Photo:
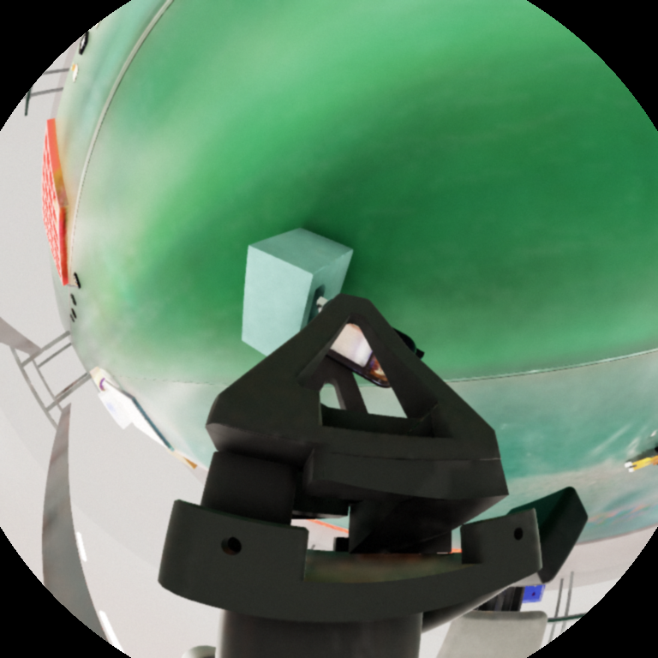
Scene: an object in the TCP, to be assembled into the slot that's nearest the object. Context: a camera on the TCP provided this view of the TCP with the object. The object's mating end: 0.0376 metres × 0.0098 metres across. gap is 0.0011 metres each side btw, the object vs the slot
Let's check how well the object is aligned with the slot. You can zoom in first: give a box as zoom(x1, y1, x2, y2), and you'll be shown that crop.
zoom(260, 240, 380, 360)
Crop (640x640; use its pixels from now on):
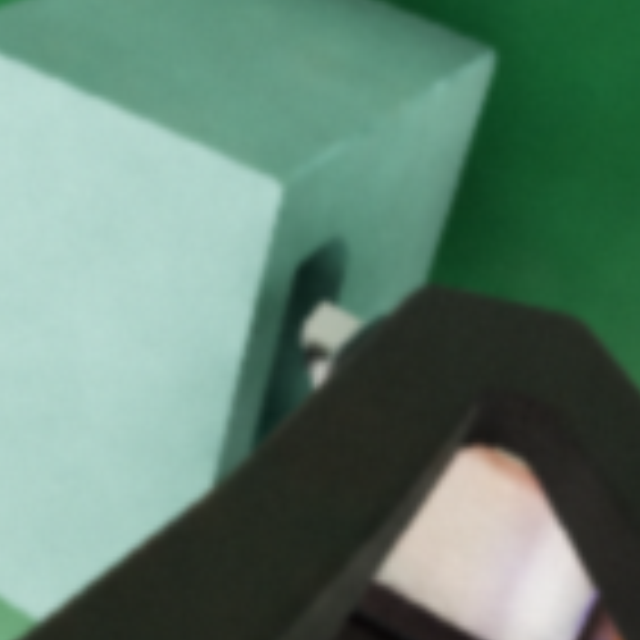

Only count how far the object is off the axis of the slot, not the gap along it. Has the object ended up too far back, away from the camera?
No

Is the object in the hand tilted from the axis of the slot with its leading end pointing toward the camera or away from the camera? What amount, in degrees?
0°
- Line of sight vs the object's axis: 73°

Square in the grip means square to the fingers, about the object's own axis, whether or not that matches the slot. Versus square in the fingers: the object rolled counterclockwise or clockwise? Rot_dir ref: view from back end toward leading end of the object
Counterclockwise

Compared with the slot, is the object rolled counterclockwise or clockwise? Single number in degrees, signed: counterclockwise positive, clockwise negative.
+15

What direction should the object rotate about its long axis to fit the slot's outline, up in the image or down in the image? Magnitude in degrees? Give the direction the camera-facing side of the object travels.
Up, 15°
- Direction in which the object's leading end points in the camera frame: [-0.85, -0.47, 0.23]
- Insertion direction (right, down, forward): [-0.86, -0.46, 0.22]
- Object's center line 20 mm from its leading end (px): (484, 527)
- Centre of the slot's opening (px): (283, 416)
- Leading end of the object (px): (293, 421)
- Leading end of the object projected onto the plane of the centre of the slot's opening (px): (269, 408)
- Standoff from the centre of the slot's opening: 2.6 mm
